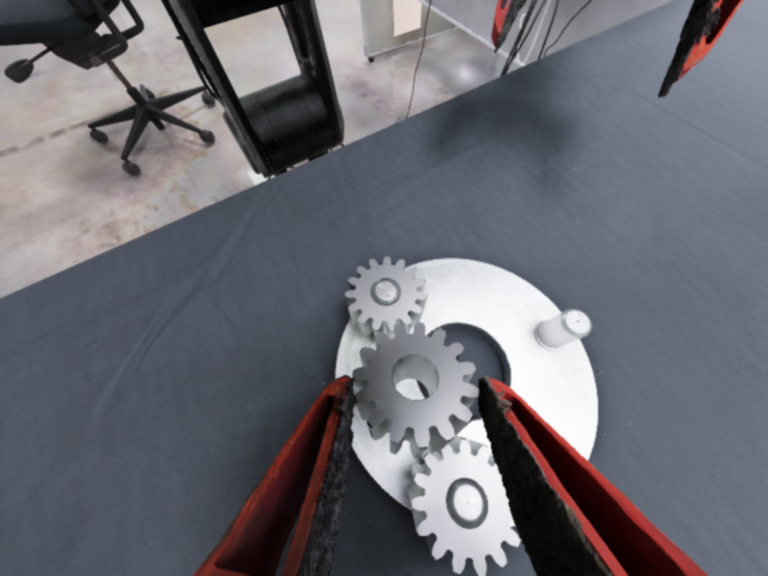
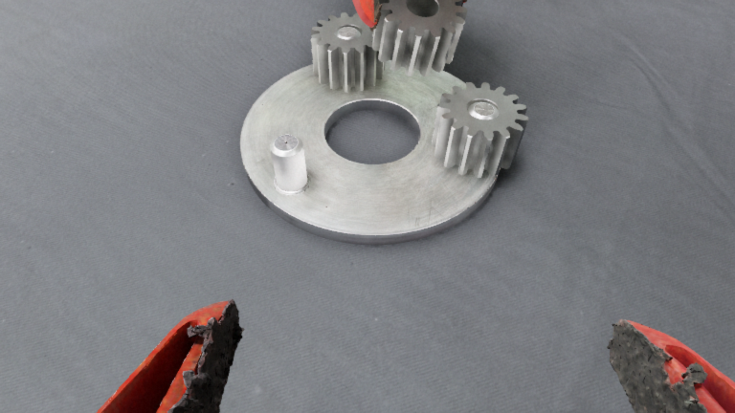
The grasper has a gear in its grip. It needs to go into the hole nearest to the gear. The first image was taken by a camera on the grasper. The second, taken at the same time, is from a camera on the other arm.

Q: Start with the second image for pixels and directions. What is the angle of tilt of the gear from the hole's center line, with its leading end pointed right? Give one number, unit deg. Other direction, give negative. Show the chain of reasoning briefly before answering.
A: Leading end at (412, 46)
20 mm back along its center line: (420, 14)
If it were straight, that would be at (416, 9)
The difference has a component of 4.2 px right
At about 2.1 px/mm, that's 4.2 / 2.1 = 2.0 mm
Its tail end leans asin(2.0 / 20) = 6° that way, so its leading end points left
Answer: -6

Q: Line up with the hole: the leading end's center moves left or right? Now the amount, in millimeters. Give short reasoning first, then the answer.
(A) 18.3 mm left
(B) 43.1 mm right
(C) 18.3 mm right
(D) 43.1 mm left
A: Leading end at (412, 46), hole at (372, 129)
Gap along the axis ≈ 32.1 mm
Pushed straight in, it lands at (408, 96)
Its miss has a component of 33.5 px right
Scale that way ≈ 1.83 px/mm
Offset = 33.5 / 1.83 = 18.3 mm
Answer: A

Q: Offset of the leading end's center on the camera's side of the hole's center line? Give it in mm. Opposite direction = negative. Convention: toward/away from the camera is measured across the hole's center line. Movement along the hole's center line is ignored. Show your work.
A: The second image: leading end at (412, 46), hole at (372, 129)
The first image: leading end at (410, 397), hole at (462, 368)
Let g be the gap along the axis, d the offset away from the second image's camera, and s the offset to the right in the second image
s ≈ 18.3 mm
In the second image it looks 42.8 mm out along the axis: 0.75 g + 0.66 d - 0.03 s = 42.8
In the first image it looks -24.2 mm out along the axis: 0.28 g - 0.83 d - 0.48 s = -24.2
Solving: g = 32.0 mm, d = 29.4 mm
Answer: -29.4

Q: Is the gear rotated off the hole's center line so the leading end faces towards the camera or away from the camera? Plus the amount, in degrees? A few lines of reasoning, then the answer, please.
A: If it were straight, the gear would be seen about 58° from end-on
It's seen about 48° from end-on
Its tail end leans 58 - 48 = 10° towards the camera, so its leading end points away from the camera
Answer: away, 10°
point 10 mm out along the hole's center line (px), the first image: (466, 365)
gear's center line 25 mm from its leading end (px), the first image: (415, 376)
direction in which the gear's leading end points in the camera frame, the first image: [0.02, 0.60, 0.80]
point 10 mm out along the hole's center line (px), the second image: (372, 114)
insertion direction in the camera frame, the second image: [-0.01, 0.63, 0.77]
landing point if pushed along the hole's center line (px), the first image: (406, 400)

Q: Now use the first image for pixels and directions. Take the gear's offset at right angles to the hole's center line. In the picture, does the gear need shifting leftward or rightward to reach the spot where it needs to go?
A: It needs shifting rightward.

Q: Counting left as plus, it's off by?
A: 30.4 mm

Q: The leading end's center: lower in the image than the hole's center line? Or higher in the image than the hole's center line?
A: lower

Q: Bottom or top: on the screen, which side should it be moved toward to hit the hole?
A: top
